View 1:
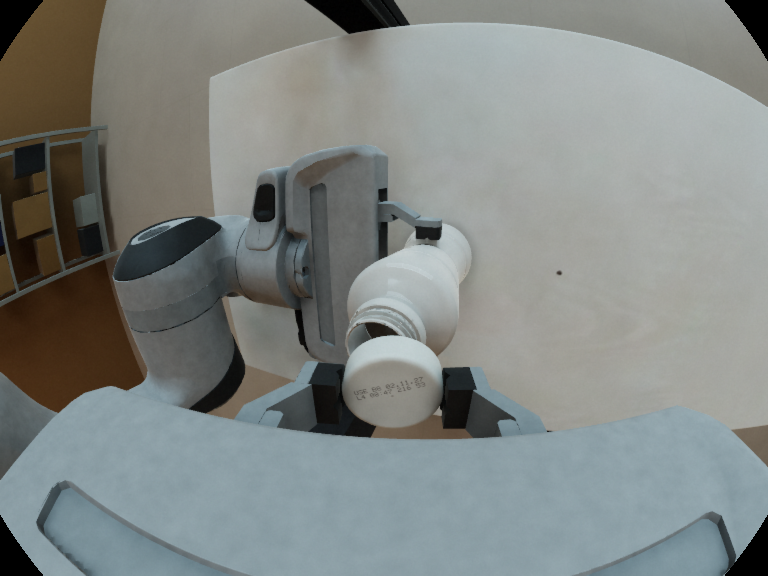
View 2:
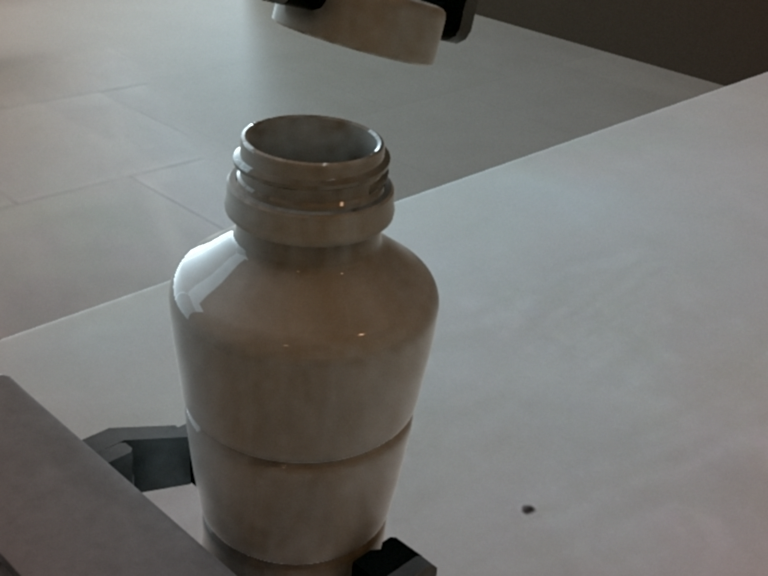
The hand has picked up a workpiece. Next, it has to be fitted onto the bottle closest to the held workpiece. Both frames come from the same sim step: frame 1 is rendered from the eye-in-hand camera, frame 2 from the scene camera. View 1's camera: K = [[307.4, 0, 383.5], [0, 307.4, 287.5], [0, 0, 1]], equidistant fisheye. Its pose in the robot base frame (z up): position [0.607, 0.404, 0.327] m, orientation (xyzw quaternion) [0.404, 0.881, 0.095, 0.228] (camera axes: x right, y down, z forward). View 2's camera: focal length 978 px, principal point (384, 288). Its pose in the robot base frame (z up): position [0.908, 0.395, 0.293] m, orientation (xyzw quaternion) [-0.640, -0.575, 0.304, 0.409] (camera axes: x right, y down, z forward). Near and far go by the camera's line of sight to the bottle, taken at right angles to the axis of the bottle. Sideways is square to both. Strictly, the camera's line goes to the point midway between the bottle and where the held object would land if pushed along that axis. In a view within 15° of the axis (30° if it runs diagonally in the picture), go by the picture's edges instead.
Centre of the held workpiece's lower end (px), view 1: (393, 375)
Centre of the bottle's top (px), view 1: (376, 351)
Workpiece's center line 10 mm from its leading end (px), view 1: (392, 392)
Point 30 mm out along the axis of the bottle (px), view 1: (350, 390)
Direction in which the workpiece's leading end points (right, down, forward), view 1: [0.06, -0.39, 0.92]
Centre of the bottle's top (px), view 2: (313, 137)
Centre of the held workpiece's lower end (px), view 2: (352, 42)
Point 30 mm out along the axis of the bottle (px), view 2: (319, 5)
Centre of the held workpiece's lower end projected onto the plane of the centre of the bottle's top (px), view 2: (347, 121)
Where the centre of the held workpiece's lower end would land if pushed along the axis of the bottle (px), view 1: (406, 350)
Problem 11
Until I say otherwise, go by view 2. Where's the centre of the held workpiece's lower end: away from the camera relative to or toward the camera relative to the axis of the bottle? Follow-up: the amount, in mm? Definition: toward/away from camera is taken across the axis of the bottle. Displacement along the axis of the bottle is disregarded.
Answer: Away, 12.5 mm
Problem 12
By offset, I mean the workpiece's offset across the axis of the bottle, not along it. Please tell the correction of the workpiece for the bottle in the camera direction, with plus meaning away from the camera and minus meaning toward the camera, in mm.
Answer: -12.5 mm
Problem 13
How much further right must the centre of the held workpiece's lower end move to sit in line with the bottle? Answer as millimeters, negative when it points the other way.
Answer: -7.9
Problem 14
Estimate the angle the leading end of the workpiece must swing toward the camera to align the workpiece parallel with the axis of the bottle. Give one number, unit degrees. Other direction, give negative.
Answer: -10
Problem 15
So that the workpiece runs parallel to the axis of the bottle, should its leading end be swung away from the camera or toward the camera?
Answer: Away
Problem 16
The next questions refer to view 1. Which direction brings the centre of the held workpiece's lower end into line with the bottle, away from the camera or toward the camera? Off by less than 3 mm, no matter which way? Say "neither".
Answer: Away
